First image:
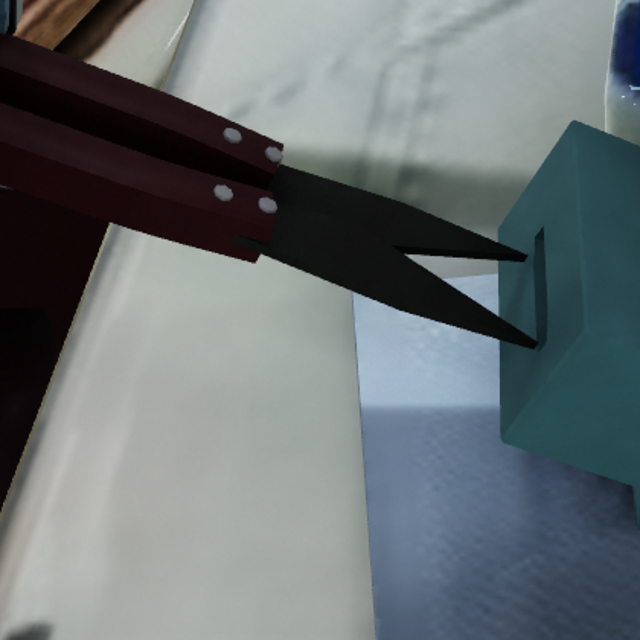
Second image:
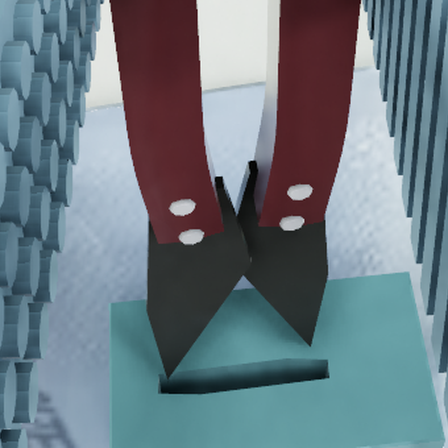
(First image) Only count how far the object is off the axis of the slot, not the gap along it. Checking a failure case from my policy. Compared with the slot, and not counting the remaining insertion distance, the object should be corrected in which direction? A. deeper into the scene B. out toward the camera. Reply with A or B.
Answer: B
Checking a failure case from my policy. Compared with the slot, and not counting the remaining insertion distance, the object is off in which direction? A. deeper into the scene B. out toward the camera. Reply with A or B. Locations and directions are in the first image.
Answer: A
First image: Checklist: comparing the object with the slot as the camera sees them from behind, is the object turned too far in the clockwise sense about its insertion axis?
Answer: No
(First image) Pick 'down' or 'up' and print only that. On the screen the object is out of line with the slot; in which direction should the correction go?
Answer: up
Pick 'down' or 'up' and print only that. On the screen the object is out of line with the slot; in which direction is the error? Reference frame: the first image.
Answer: down
